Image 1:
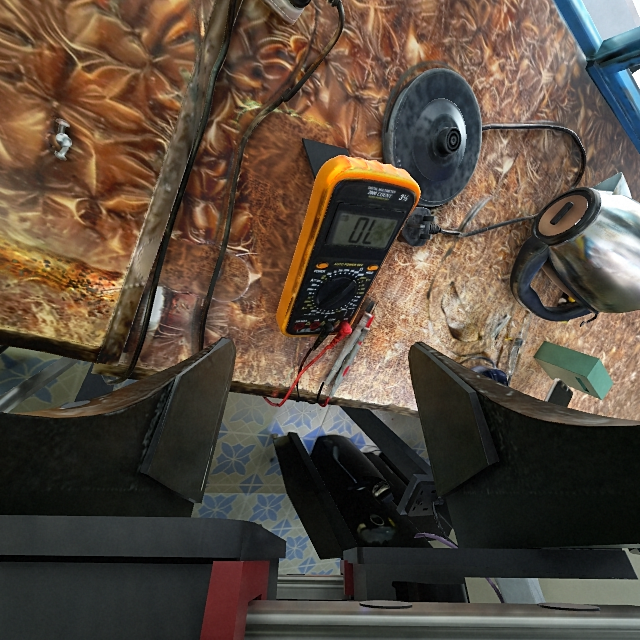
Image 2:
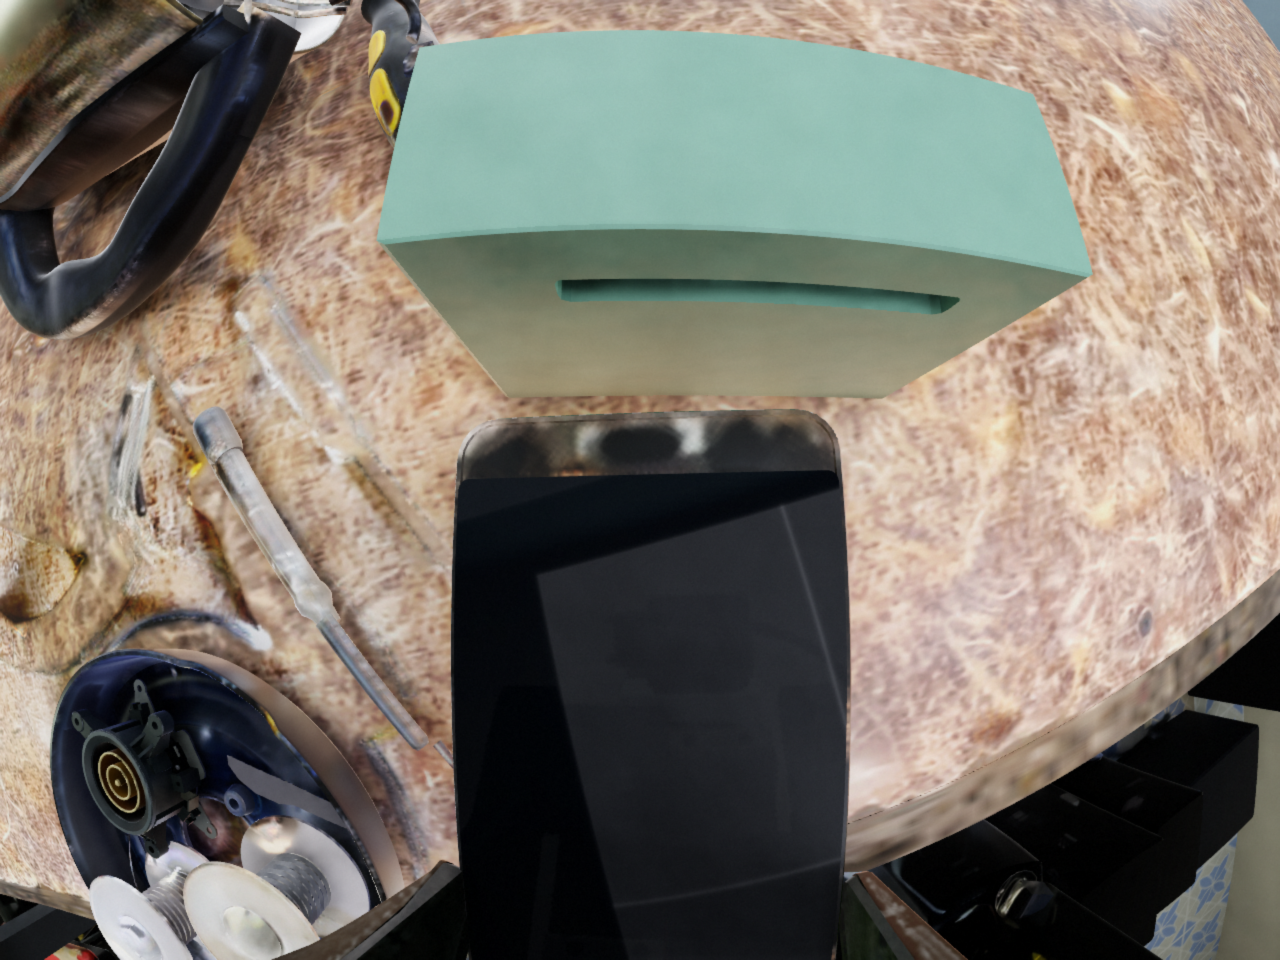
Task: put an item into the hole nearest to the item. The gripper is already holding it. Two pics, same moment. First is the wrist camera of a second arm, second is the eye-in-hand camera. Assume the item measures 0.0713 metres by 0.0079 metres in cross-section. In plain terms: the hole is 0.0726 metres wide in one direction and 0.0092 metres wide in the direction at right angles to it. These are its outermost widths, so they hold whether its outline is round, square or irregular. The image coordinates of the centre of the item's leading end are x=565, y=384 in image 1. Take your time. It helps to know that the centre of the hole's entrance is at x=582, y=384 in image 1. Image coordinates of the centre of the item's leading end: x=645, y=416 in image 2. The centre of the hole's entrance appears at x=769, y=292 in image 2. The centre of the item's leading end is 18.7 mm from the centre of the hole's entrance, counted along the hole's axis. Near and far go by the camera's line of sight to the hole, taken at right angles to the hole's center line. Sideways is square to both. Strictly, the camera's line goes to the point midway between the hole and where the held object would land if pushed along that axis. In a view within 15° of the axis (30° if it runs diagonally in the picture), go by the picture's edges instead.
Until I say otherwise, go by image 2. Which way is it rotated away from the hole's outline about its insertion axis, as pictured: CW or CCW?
CCW
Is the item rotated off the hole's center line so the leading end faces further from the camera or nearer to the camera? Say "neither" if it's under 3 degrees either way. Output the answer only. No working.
further
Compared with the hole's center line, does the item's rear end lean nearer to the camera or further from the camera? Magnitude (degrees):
6.5 degrees nearer
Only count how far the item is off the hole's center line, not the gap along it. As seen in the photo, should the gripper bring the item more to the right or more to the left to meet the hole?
It should bring it more to the right.
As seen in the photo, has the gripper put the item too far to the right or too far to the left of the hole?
It has put it too far to the left.
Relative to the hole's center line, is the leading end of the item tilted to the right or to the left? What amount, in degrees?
0.5 degrees left
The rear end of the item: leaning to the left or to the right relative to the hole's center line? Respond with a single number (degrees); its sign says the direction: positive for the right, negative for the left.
0.5
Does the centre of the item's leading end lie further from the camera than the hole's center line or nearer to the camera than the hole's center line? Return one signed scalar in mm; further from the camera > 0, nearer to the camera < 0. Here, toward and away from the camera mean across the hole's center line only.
12.7
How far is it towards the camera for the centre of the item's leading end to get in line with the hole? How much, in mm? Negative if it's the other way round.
12.7
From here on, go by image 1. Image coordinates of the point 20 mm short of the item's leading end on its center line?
x=560, y=393
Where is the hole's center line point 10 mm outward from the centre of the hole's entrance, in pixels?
x=579, y=389
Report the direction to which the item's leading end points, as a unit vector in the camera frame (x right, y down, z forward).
[0.52, -0.85, 0.11]
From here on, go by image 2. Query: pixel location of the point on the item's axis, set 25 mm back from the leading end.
x=646, y=551
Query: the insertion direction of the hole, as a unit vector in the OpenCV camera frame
[-0.01, -0.99, 0.10]
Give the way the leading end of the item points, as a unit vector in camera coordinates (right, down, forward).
[-0.01, -0.98, 0.21]
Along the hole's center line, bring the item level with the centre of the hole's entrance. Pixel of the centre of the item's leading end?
x=644, y=323
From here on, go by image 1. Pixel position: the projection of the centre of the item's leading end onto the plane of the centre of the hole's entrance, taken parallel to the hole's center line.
x=570, y=377
